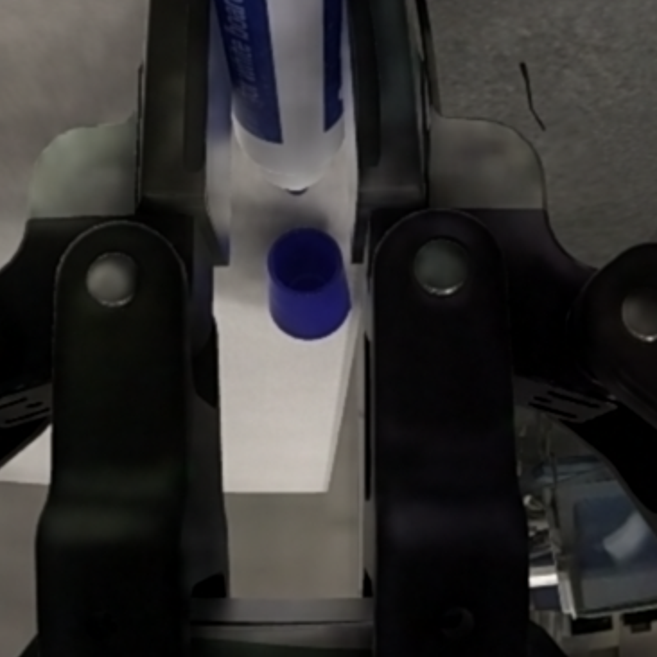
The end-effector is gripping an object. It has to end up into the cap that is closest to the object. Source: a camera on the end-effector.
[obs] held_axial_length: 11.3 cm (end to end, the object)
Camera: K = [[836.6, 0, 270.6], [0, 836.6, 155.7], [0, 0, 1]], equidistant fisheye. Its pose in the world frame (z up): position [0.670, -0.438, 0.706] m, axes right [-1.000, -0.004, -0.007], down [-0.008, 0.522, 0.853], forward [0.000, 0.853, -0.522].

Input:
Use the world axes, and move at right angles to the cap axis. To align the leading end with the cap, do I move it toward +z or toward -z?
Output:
+z
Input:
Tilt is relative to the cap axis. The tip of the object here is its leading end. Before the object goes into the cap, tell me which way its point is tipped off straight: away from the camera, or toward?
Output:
Away
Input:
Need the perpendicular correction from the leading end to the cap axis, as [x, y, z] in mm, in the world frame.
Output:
[-0.1, 0.0, 3.2]
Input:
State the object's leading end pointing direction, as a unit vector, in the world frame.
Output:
[-0.07, 0.99, -0.10]
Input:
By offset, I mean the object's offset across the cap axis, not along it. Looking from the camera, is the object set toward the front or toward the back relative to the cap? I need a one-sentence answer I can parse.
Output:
It is set toward the back.
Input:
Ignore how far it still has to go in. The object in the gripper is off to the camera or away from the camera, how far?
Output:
Away from the camera, 3.2 mm.
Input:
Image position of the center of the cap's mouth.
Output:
(304, 260)
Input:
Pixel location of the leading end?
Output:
(297, 188)
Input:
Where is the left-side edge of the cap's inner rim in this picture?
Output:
(271, 264)
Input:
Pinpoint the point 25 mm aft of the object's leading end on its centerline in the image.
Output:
(292, 123)
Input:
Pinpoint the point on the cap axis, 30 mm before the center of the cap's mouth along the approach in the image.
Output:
(296, 188)
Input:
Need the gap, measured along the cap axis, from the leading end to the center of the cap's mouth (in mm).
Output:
24.3
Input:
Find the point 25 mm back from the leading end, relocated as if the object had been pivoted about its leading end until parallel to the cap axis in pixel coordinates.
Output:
(289, 109)
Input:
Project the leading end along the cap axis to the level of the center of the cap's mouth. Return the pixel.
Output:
(304, 246)
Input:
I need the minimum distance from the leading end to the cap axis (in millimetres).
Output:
3.2
